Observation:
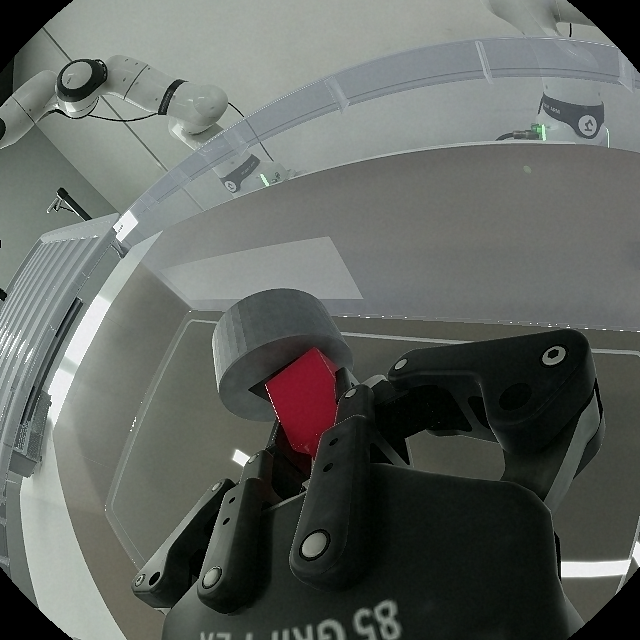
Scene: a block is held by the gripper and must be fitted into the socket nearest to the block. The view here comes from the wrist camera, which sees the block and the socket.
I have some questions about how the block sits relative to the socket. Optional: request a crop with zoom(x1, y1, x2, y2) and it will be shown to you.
zoom(230, 270, 440, 480)
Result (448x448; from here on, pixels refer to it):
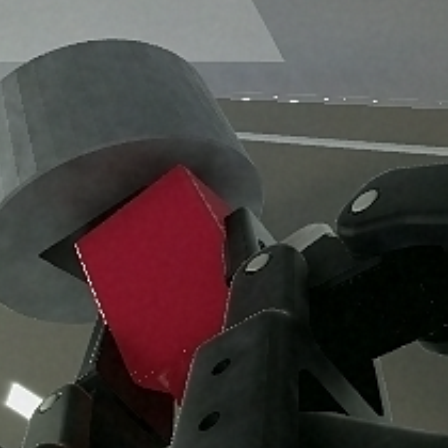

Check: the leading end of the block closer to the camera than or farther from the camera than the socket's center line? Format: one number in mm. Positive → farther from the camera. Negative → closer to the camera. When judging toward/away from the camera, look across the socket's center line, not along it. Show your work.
Leading end at (160, 229), socket at (126, 247)
Gap along the axis ≈ 4.0 mm
Pushed straight in, it lands at (155, 217)
Its miss has a component of 17.7 px closer to the camera
Scale that way ≈ 2.24 px/mm
Offset = 17.7 / 2.24 = 7.9 mm
=> -7.9

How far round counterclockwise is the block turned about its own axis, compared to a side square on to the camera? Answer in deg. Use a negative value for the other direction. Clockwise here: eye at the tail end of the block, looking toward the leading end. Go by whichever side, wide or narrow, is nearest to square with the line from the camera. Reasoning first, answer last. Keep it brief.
Across its leading end, its midline runs from (111, 266) to (212, 191)
Square to the camera, that would run from (102, 258) to (218, 200)
So it's rolled about 17° counterclockwise
=> +17

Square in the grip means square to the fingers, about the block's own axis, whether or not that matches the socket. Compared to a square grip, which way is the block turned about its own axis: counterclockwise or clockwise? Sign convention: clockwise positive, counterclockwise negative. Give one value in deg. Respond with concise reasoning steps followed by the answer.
Across its leading end, its midline runs from (111, 266) to (212, 191)
Square in the fingers, that would run from (111, 266) to (212, 191)
So it's rolled about 0°
=> 0

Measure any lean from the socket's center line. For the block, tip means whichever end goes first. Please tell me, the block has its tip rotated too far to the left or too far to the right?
Too far to the left.

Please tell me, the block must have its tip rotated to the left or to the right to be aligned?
To the right.

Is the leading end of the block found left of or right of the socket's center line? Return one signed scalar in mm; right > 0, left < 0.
+9.6

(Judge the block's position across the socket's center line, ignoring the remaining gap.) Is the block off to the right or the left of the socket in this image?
The right

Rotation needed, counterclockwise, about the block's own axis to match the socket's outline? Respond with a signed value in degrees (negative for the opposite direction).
-1
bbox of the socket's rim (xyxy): [36, 184, 208, 296]
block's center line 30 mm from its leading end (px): (213, 330)
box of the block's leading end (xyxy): [72, 162, 239, 283]
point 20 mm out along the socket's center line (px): (150, 311)
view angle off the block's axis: 56°
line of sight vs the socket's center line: 56°
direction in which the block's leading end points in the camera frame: [-0.40, -0.61, 0.68]
